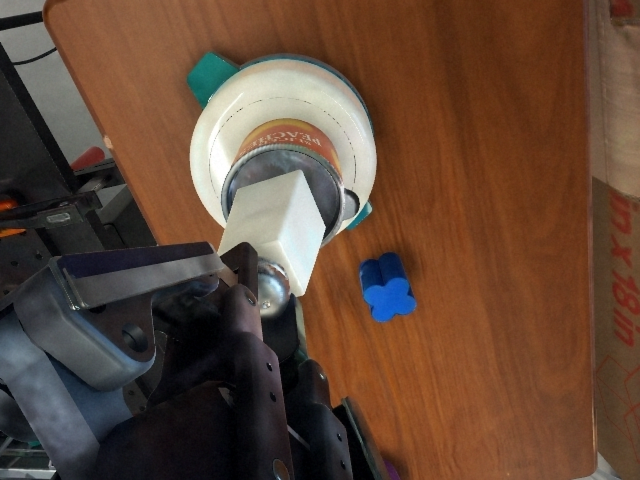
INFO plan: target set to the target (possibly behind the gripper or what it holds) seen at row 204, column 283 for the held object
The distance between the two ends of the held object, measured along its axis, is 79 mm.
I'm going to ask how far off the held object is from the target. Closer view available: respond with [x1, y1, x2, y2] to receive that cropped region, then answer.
[150, 100, 400, 350]
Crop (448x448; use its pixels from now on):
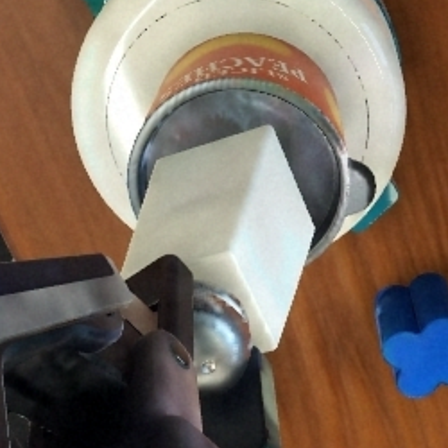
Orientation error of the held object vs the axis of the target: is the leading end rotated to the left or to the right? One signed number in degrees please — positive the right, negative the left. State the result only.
4
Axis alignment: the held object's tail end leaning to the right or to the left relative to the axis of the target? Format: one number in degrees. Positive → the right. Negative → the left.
-4
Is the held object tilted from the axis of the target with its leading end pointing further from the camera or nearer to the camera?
Nearer
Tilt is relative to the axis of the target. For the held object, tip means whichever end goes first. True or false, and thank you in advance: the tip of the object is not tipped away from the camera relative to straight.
True
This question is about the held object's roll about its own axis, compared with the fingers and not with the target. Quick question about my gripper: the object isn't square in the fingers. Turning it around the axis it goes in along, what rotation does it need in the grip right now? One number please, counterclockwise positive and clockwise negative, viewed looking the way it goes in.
14°
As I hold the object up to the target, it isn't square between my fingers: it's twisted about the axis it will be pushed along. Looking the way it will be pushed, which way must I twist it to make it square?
Counterclockwise
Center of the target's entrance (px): (239, 187)
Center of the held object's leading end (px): (237, 194)
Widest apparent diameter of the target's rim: 201 px
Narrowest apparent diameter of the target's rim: 184 px
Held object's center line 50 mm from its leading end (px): (207, 296)
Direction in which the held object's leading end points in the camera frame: [0.07, -0.53, 0.85]
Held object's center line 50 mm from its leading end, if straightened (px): (225, 282)
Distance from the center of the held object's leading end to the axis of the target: 0.5 mm
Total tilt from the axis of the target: 7 degrees
